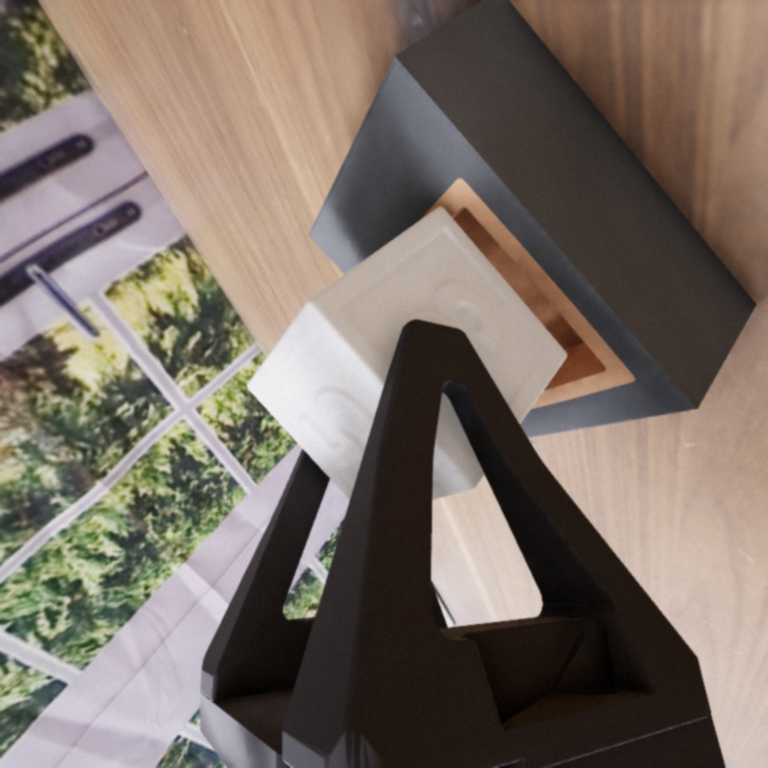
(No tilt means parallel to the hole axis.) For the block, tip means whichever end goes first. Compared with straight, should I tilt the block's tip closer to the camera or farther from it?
Closer to the camera.
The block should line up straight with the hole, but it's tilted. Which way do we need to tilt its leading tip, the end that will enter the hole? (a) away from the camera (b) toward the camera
b
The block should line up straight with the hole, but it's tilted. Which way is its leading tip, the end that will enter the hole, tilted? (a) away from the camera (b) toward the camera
a
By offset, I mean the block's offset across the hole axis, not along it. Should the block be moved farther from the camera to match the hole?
Yes
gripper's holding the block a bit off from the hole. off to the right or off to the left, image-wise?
to the left
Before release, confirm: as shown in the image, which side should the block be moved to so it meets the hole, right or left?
Right
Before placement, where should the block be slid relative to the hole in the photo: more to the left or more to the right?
It should be slid more to the right.
